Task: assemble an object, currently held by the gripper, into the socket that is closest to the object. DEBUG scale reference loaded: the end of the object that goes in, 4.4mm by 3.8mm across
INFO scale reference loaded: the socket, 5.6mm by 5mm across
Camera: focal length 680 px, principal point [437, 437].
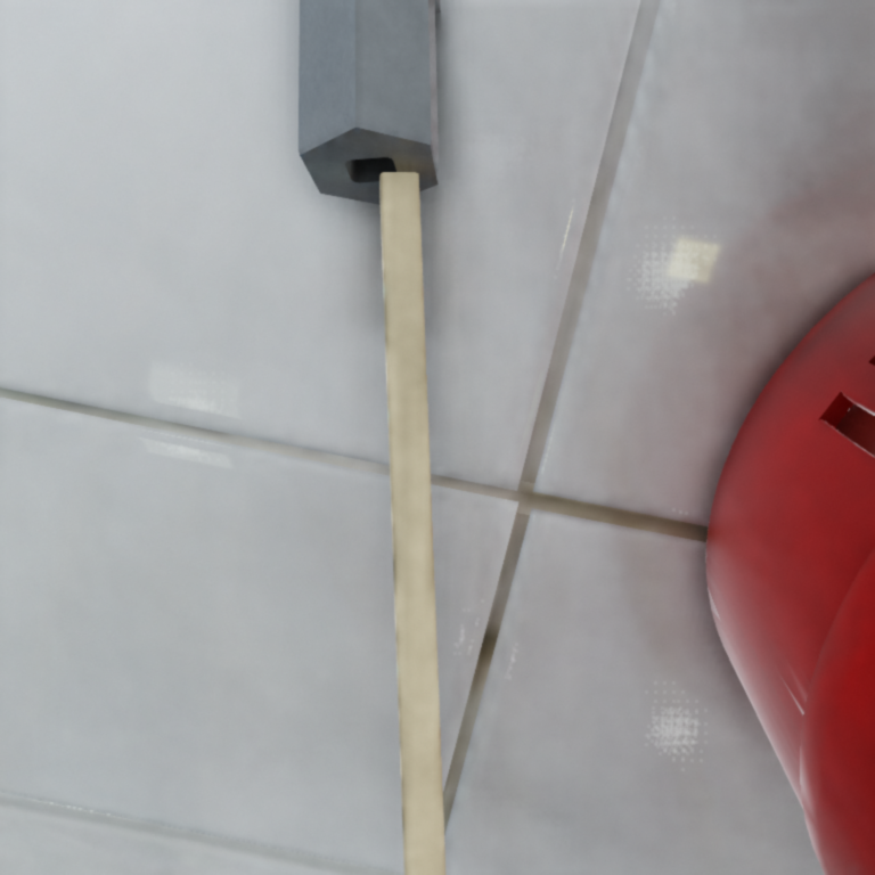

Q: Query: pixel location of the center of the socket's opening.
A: [371, 170]
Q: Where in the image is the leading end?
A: [398, 178]
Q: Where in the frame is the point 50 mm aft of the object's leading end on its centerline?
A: [415, 613]
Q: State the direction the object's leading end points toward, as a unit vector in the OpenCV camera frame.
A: [-0.04, -1.00, 0.00]
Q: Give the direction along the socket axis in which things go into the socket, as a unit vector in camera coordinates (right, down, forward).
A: [-0.02, -0.99, 0.15]
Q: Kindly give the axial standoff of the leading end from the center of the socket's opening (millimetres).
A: 1.2 mm
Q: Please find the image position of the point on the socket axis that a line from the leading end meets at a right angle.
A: [371, 180]
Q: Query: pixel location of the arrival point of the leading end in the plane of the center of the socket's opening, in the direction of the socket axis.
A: [398, 169]
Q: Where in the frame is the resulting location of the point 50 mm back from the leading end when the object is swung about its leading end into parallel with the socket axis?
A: [405, 626]
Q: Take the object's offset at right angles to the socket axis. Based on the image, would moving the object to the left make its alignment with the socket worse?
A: No
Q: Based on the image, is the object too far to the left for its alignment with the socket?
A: No
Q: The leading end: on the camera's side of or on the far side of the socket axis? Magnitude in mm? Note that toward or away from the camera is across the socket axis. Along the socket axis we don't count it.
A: camera's side, 0.4 mm
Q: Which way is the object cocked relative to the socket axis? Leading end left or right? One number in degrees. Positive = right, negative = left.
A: -1
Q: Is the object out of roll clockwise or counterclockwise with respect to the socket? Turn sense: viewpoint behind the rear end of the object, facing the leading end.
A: clockwise
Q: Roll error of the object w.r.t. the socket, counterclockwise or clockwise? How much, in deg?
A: clockwise, 13°
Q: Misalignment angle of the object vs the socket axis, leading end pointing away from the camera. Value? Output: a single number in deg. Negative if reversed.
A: -9
